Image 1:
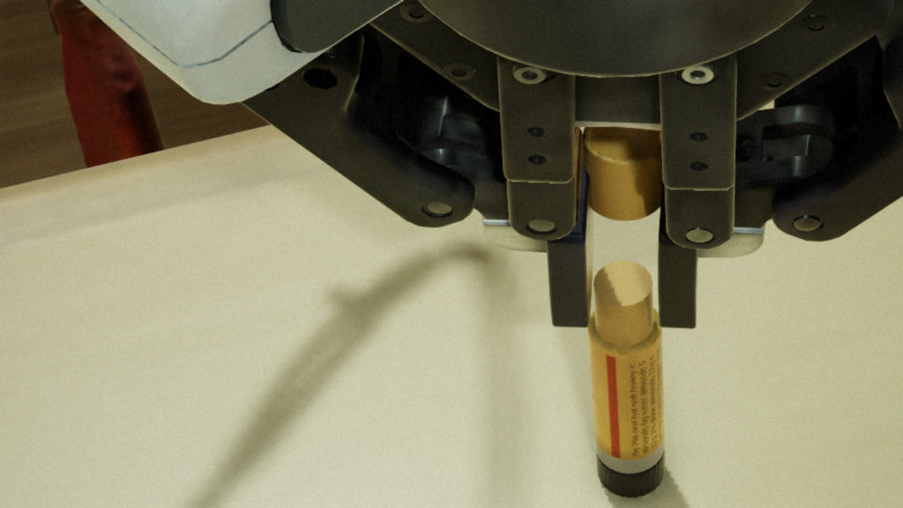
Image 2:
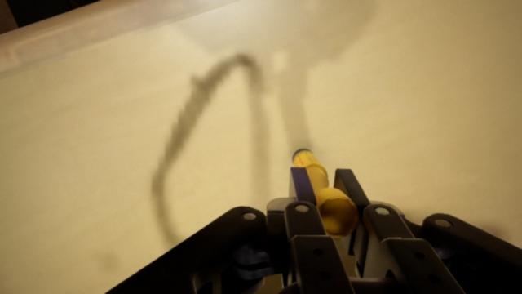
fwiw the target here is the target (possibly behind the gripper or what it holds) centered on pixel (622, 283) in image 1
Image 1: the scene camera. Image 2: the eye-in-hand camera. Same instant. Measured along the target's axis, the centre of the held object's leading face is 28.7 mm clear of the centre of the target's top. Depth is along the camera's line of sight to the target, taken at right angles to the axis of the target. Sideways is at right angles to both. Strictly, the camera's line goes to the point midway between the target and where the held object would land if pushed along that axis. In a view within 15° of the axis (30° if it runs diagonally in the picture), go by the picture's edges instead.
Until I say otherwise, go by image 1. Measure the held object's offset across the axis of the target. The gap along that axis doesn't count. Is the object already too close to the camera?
Yes
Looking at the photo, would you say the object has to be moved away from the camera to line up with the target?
Yes
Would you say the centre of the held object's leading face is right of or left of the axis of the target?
right
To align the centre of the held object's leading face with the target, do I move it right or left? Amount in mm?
left, 1 mm
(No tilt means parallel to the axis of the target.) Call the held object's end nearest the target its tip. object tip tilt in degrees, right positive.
-2
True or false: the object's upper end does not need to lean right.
true
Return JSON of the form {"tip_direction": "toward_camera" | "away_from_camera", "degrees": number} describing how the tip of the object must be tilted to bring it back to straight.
{"tip_direction": "away_from_camera", "degrees": 3}
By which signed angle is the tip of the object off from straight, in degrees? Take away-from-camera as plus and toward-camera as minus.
-3°
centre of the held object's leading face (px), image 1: [625, 192]
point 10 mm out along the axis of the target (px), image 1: [621, 250]
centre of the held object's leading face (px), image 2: [329, 206]
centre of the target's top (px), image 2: [316, 184]
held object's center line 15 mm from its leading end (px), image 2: [337, 217]
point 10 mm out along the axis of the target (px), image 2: [319, 189]
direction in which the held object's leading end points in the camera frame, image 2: [-0.01, -0.09, 1.00]
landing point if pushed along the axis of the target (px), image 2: [319, 187]
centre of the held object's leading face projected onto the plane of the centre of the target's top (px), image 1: [629, 289]
